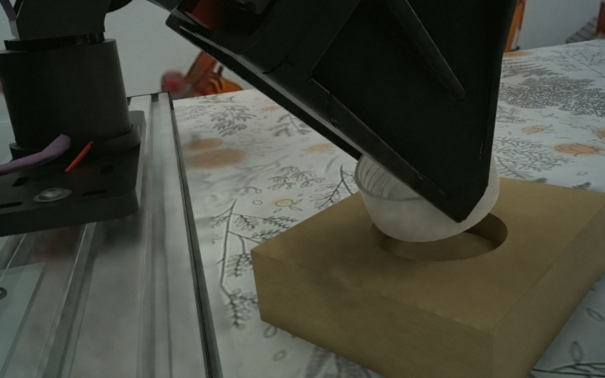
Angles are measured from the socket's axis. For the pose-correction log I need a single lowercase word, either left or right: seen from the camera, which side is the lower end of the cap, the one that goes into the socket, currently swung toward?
right
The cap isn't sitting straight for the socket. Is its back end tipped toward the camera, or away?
Toward
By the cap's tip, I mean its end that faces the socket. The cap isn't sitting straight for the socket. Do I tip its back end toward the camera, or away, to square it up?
Away
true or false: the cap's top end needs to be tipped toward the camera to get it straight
false
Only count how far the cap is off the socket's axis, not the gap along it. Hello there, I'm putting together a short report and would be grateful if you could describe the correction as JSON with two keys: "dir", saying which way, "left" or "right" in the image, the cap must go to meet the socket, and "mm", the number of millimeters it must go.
{"dir": "right", "mm": 0.7}
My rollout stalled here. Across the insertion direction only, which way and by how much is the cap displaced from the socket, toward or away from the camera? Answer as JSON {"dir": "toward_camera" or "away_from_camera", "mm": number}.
{"dir": "away_from_camera", "mm": 2.9}
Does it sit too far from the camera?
Yes.
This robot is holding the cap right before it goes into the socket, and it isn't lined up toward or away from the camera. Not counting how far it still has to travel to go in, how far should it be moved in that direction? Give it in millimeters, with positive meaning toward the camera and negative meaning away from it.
+2.9 mm
